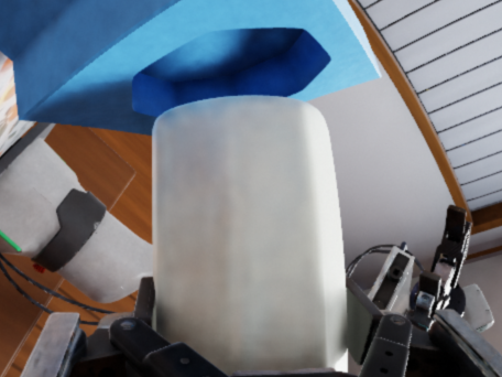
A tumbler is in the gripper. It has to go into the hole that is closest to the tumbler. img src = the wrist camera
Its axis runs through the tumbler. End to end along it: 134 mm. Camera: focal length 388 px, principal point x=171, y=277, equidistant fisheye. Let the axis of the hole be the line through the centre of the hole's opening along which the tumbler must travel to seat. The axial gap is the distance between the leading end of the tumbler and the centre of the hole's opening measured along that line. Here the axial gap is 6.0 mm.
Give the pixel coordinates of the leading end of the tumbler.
x=236, y=114
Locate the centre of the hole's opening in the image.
x=230, y=81
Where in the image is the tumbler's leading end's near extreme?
x=228, y=94
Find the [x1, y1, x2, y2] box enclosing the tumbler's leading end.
[154, 93, 318, 129]
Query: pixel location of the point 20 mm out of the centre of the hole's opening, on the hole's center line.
x=244, y=133
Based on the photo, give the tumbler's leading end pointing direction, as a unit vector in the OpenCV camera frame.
[-0.08, -0.98, -0.20]
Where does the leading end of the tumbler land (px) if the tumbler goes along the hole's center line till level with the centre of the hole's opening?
x=232, y=101
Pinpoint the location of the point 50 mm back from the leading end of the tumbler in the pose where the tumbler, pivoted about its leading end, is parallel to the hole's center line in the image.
x=266, y=239
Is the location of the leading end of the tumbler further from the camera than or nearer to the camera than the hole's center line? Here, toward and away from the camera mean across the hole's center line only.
further
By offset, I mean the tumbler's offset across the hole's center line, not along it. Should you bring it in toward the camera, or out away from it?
In toward the camera
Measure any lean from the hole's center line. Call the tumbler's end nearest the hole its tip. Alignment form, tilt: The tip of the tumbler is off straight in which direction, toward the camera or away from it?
The tip is off straight by 7° toward the camera.
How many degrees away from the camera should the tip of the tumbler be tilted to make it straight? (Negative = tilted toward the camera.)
7°
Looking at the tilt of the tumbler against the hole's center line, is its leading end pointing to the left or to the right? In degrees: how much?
right, 9°
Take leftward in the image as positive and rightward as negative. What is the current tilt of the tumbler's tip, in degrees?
-9°
